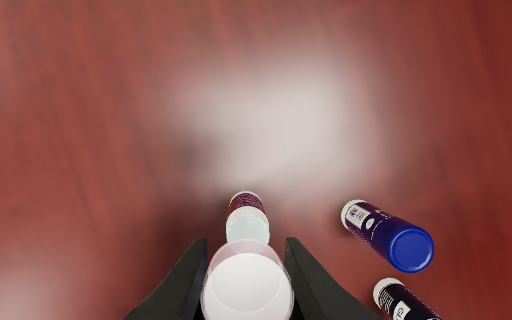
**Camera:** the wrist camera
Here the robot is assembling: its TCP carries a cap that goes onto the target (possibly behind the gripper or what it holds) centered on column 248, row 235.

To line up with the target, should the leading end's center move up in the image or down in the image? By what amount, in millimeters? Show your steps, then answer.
Leading end at (245, 276), target at (248, 235)
Gap along the axis ≈ 73.5 mm
Pushed straight on, it lands at (243, 227)
Its miss has a component of 8.9 px up in the image
Scale that way ≈ 1.9 px/mm
Offset = 8.9 / 1.9 = 4.7 mm
=> Down, 4.7 mm
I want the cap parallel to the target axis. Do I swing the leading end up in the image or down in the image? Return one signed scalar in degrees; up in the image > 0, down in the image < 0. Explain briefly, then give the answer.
Leading end at (245, 276)
20 mm back along its center line: (247, 293)
If it were straight, that would be at (246, 300)
The difference has a component of 7.5 px up in the image
At about 3.53 px/mm, that's 7.5 / 3.53 = 2.1 mm
Its rear end leans asin(2.1 / 20) = 6° that way, so its leading end points down in the image
=> +6
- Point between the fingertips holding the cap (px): (246, 252)
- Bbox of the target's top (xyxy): [226, 214, 269, 257]
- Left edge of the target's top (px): (226, 236)
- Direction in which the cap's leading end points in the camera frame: [-0.05, 0.06, 1.00]
